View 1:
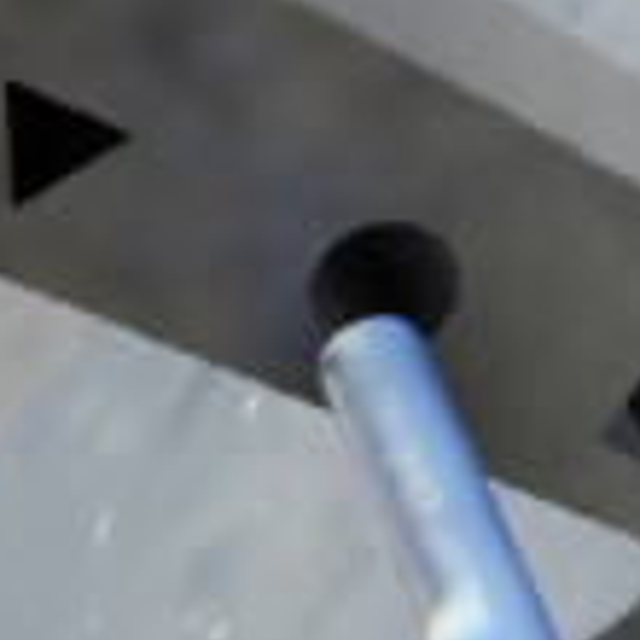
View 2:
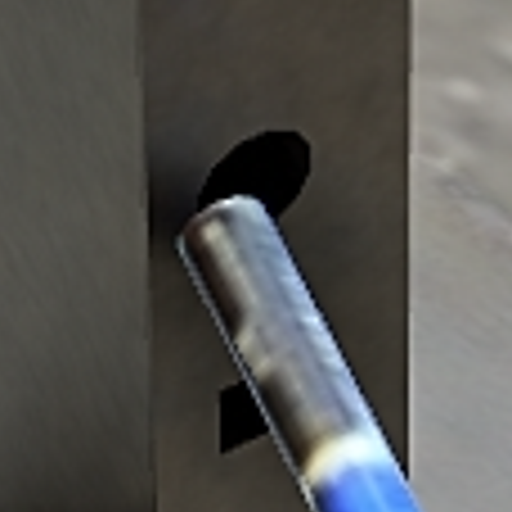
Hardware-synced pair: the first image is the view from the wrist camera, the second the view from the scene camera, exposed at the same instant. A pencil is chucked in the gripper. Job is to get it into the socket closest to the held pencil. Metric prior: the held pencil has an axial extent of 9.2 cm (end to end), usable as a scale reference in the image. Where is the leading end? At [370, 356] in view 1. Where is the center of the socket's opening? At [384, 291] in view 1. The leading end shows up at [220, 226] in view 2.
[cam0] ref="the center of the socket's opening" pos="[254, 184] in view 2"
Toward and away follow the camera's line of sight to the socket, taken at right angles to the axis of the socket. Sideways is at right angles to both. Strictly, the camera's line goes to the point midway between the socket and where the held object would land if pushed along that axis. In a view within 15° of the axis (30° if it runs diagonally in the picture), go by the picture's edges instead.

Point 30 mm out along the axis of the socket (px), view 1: [491, 524]
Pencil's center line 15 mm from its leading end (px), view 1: [432, 499]
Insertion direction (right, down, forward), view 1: [-0.27, -0.60, 0.75]
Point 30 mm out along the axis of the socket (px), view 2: [443, 392]
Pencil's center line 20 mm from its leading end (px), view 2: [312, 405]
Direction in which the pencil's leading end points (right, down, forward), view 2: [-0.40, -0.77, 0.50]
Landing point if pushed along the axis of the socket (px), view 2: [210, 215]
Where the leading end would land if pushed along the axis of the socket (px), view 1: [365, 345]
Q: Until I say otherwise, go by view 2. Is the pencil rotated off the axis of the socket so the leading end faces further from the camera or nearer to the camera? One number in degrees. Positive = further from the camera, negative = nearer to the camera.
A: -6
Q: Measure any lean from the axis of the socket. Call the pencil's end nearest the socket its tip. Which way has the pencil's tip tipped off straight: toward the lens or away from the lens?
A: Toward the lens, by 6°.
